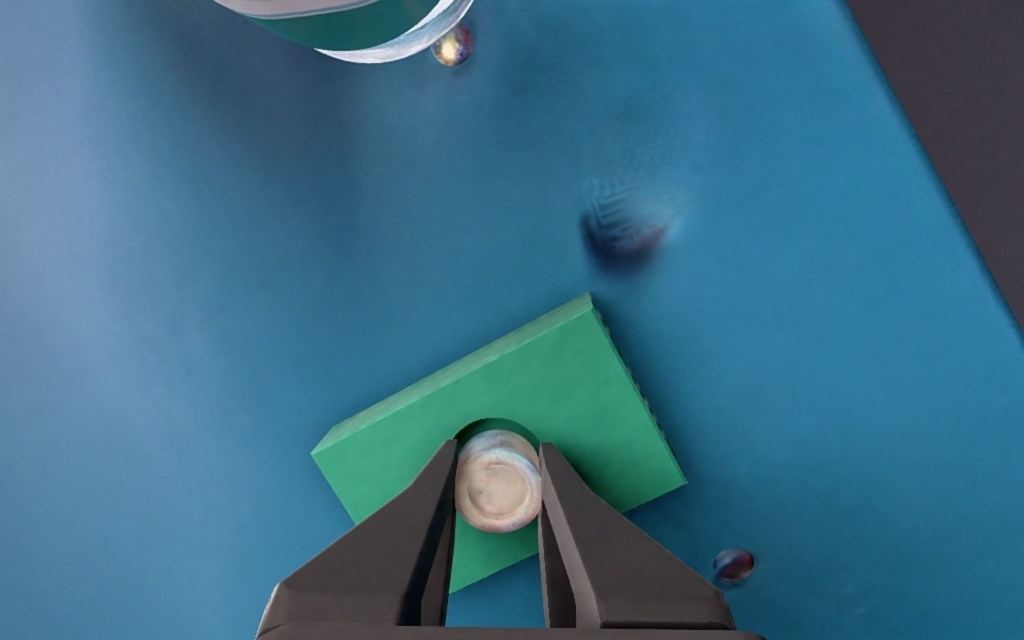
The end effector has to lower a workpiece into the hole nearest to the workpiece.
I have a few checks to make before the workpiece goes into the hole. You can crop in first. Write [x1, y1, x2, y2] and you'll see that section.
[410, 340, 630, 560]
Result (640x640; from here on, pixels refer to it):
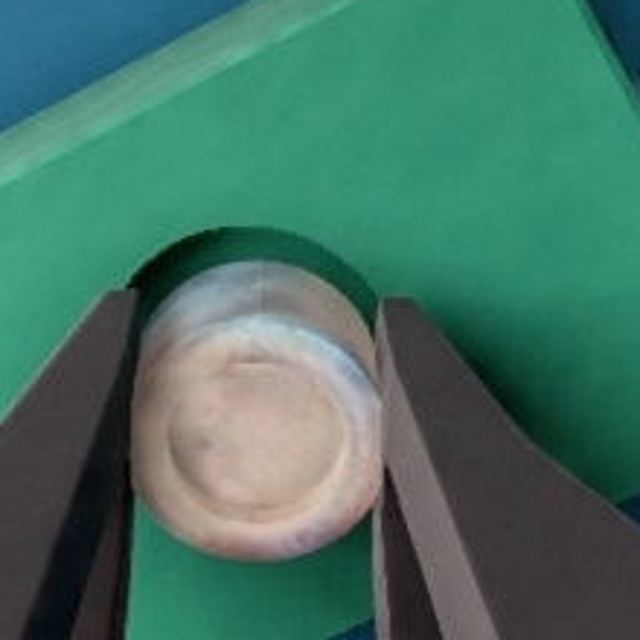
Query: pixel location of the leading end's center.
(256, 375)
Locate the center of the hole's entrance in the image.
(252, 367)
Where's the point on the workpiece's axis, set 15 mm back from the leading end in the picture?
(257, 453)
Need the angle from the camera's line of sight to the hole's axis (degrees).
25°
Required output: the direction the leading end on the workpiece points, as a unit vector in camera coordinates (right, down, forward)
[-0.03, -0.21, 0.98]
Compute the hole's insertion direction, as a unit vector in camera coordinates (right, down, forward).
[0.06, -0.21, 0.98]
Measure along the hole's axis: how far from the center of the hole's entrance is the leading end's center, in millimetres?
3.1 mm
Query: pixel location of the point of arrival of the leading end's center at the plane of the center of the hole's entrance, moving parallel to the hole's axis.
(259, 360)
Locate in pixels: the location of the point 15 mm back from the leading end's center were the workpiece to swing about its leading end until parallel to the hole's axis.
(242, 453)
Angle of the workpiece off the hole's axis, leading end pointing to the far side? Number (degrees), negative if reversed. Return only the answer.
1
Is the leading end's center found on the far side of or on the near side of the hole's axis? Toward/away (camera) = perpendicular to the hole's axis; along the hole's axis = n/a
near side
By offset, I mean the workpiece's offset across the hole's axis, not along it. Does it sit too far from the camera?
No.
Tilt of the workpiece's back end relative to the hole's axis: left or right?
right
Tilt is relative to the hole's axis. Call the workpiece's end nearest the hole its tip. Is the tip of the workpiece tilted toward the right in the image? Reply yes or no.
no
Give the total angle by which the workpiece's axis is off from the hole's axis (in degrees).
5°
